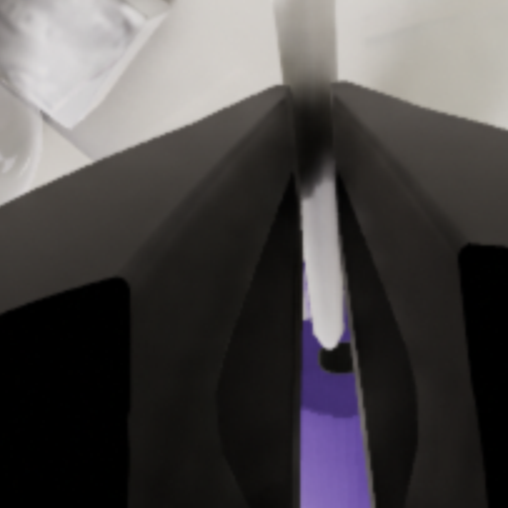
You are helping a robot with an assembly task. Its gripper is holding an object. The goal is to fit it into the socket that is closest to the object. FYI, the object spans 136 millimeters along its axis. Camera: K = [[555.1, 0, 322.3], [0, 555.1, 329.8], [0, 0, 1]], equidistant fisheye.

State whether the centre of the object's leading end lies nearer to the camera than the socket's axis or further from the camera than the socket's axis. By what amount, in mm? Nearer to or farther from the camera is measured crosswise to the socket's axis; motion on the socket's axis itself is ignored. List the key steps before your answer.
Leading end at [329, 344], socket at [345, 357]
Gap along the axis ≈ 9.7 mm
Pushed straight in, it lands at [332, 380]
Its miss has a component of 22.3 px nearer to the camera
Scale that way ≈ 3.31 px/mm
Offset = 22.3 / 3.31 = 6.7 mm
So: 6.7 mm nearer

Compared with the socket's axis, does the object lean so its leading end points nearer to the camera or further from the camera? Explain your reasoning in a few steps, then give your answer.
If it were straight, the object would be seen about 49° from end-on
It's seen about 45° from end-on
Its rear end leans 49 - 45 = 4° nearer to the camera, so its leading end points further from the camera
So: Further

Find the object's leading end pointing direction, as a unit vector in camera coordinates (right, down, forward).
[0.06, 0.72, 0.69]

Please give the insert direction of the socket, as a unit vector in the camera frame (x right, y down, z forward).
[0.06, 0.77, 0.63]
